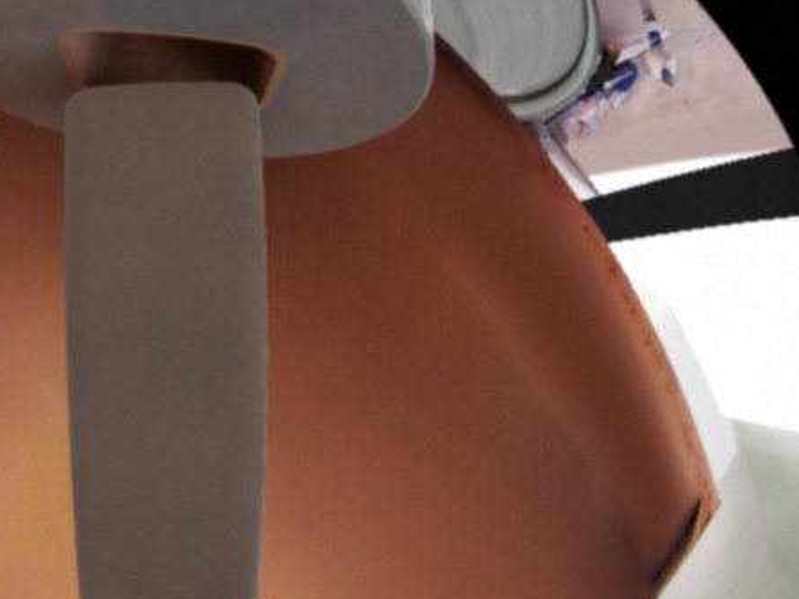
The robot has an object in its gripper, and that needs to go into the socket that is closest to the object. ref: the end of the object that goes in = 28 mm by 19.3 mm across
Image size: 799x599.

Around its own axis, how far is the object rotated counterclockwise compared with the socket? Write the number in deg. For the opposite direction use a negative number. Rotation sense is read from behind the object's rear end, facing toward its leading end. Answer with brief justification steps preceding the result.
Across its leading end, its midline runs from (79, 106) to (246, 100)
Matched to the socket, that would run from (78, 105) to (246, 101)
So it's rolled about 2° counterclockwise
Answer: 2

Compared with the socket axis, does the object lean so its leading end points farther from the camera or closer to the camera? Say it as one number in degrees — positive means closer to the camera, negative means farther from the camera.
1

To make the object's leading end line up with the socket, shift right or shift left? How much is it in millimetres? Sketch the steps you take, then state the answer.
Leading end at (162, 100), socket at (171, 71)
Gap along the axis ≈ 4.6 mm
Pushed straight in, it lands at (165, 76)
Its miss has a component of 5.3 px left
Scale that way ≈ 6.44 px/mm
Offset = 5.3 / 6.44 = 0.8 mm
Answer: Right, 0.8 mm
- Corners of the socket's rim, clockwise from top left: (64, 30), (281, 51), (257, 112), (86, 93)
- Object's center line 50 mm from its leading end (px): (169, 419)
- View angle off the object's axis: 65°
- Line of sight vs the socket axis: 61°
